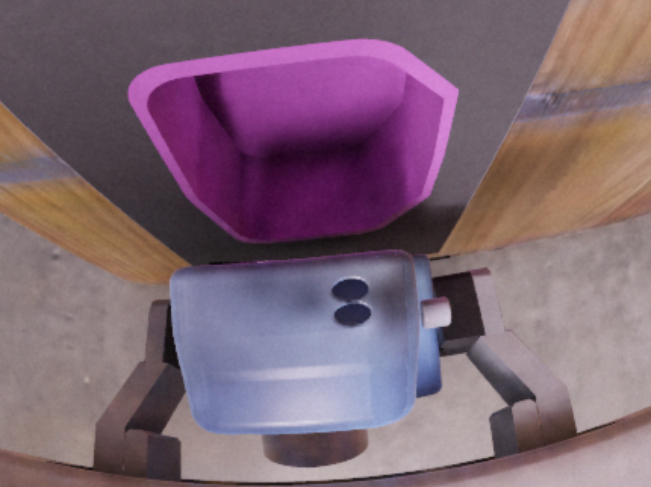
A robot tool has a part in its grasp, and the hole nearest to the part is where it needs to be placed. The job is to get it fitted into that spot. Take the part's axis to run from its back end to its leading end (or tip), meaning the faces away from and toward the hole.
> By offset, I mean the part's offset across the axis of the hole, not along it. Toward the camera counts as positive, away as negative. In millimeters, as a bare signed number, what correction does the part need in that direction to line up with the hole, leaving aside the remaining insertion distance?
16
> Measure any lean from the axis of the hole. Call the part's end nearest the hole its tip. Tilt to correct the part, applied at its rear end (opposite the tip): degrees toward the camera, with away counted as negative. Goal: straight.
13°
